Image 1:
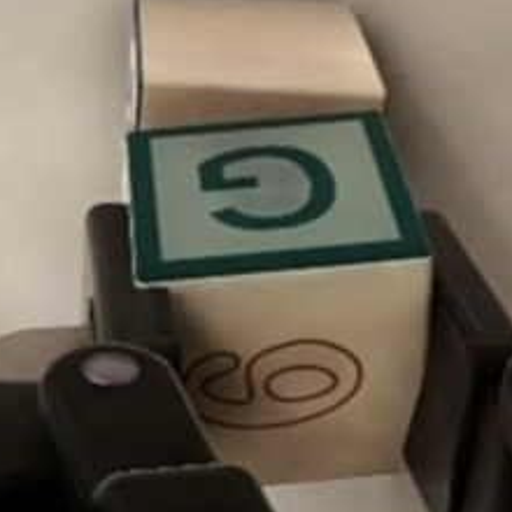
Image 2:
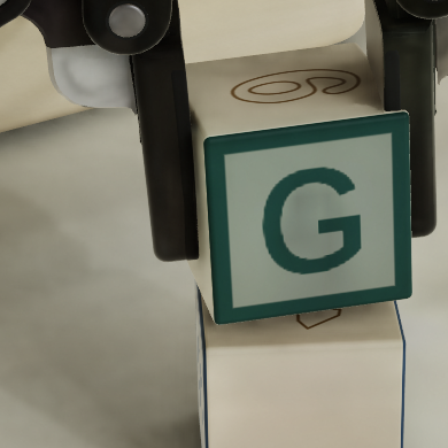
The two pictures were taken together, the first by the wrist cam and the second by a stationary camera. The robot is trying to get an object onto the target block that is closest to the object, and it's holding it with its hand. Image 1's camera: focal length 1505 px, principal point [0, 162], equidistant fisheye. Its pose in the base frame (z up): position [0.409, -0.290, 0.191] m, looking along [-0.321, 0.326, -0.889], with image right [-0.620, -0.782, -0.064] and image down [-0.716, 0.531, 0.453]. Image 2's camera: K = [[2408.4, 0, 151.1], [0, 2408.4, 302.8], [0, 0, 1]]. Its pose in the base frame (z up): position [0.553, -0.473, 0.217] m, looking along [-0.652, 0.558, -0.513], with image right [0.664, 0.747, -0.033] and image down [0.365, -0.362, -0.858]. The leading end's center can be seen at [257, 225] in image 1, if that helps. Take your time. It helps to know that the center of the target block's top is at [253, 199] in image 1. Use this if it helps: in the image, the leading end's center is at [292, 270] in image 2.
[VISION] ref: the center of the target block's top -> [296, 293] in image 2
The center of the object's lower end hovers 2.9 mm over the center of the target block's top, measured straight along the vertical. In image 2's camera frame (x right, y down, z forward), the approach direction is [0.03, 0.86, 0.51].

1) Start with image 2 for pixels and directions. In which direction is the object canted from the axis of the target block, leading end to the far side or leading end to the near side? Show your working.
Leading end at [292, 270]
20 mm back along its center line: [286, 149]
If it were straight, that would be at [291, 153]
The difference has a component of 4.3 px to the far side
At about 3.12 px/mm, that's 4.3 / 3.12 = 1.4 mm
Its tail end leans asin(1.4 / 20) = 4° that way, so its leading end points to the near side
=> near side
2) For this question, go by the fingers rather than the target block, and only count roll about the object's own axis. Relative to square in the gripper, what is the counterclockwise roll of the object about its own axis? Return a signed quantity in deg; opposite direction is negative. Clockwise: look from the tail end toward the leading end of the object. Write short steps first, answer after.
Across its leading end, its midline runs from [195, 284] to [387, 257]
Square in the fingers, that would run from [193, 277] to [390, 264]
So it's rolled about 9° counterclockwise
=> 9
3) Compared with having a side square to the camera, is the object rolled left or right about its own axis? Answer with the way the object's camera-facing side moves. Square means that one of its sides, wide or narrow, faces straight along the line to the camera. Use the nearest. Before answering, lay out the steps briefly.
Across its leading end, its midline runs from [195, 284] to [387, 257]
Square to the camera, that would run from [193, 275] to [391, 266]
So it's rolled about 12° right
=> right
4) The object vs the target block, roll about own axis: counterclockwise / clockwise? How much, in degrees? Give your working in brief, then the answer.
Across its leading end, its midline runs from [195, 284] to [387, 257]
Matched to the target block, that would run from [193, 277] to [390, 263]
So it's rolled about 8° counterclockwise
=> counterclockwise, 8°
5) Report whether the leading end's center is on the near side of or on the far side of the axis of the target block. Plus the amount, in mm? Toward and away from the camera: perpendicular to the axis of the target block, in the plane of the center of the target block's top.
far side, 1.9 mm
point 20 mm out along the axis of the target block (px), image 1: [268, 286]
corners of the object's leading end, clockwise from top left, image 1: [123, 128], [380, 105], [378, 312], [142, 334]
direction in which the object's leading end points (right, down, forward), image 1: [0.03, -0.52, 0.86]
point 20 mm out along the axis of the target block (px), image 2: [296, 176]
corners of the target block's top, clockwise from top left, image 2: [192, 248], [384, 240], [408, 341], [201, 350]
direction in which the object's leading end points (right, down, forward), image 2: [0.07, 0.89, 0.45]
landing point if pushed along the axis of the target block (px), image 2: [292, 287]
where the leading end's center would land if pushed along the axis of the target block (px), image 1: [255, 213]
